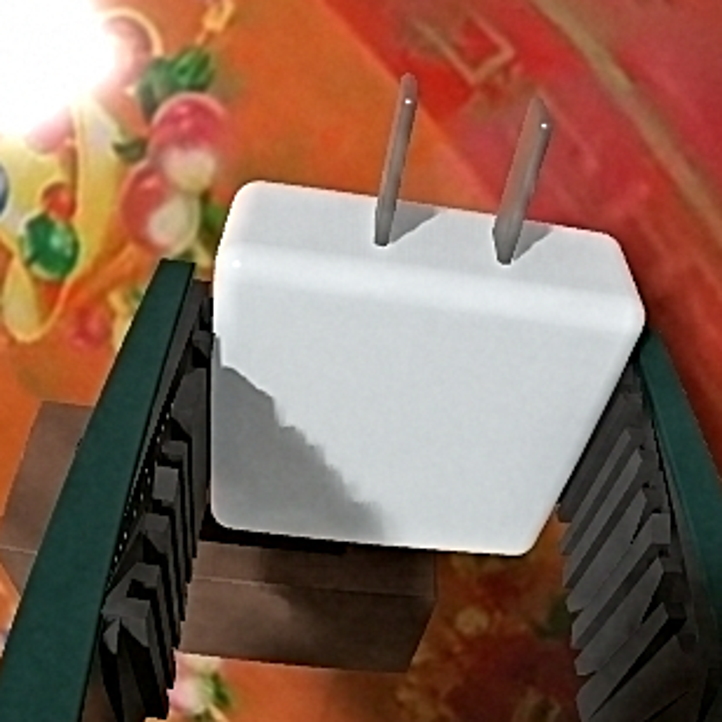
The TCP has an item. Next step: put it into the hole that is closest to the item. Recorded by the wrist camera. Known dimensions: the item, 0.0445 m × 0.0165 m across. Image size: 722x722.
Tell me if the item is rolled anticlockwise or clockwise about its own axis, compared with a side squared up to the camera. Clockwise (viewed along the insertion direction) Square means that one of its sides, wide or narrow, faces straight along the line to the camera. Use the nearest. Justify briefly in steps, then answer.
Across its leading end, its midline runs from [220, 487] to [521, 517]
Square to the camera, that would run from [226, 465] to [522, 540]
So it's rolled about 11° anticlockwise
Answer: Anticlockwise
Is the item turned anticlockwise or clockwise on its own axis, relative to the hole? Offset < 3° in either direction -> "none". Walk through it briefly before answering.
Across its leading end, its midline runs from [220, 487] to [521, 517]
Matched to the hole, that would run from [220, 486] to [521, 518]
So it's rolled about 1° anticlockwise
Answer: none
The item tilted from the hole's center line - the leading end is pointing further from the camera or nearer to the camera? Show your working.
Leading end at [373, 505]
50 mm back along its center line: [451, 201]
If it were straight, that would be at [434, 222]
The difference has a component of 25.4 px further from the camera
At about 6.25 px/mm, that's 25.4 / 6.25 = 4.1 mm
Its tail end leans asin(4.1 / 50) = 5° that way, so its leading end points nearer to the camera
Answer: Nearer
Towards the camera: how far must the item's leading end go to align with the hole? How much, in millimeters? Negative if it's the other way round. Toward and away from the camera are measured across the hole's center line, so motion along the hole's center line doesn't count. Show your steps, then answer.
Leading end at [373, 505], hole at [210, 491]
Gap along the axis ≈ 8.2 mm
Pushed straight in, it lands at [367, 533]
Its miss has a component of 33.1 px nearer to the camera
Scale that way ≈ 5.66 px/mm
Offset = 33.1 / 5.66 = 5.8 mm
Answer: -5.8
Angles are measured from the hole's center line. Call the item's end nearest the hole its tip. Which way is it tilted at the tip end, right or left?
left
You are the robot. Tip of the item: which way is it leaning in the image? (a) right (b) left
b
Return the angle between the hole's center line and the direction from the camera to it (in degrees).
33°
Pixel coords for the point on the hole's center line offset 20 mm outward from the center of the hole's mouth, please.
[202, 409]
